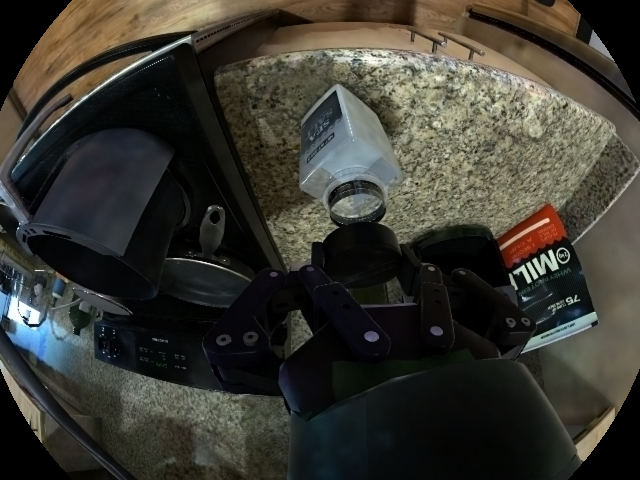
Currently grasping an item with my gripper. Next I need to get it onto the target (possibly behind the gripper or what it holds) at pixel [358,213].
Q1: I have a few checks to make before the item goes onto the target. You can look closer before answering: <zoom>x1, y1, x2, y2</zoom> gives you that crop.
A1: <zoom>270, 160, 430, 320</zoom>
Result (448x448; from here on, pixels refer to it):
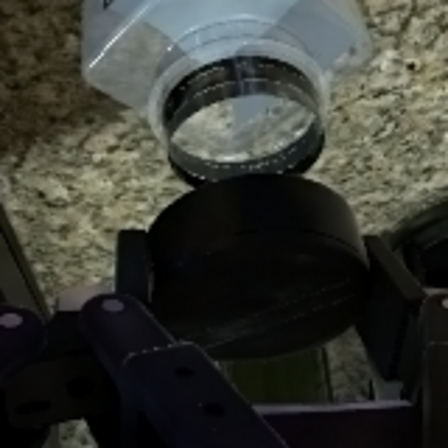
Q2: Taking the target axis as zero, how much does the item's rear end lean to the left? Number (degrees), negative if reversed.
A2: 0
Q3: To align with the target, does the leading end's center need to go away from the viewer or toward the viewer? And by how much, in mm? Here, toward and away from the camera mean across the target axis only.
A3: 6.1 mm away
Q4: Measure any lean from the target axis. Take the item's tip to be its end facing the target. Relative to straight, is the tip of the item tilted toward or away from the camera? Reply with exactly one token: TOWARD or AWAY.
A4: AWAY
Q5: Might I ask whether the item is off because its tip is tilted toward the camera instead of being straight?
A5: No
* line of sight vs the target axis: 52°
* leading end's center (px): (251, 246)
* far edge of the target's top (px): (254, 197)
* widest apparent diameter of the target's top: 168 px
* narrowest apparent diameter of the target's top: 104 px
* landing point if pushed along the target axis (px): (235, 138)
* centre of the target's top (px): (246, 150)
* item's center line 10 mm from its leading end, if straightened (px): (256, 281)
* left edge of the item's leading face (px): (145, 262)
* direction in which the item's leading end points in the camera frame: [-0.01, -0.78, 0.63]
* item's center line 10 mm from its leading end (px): (256, 279)
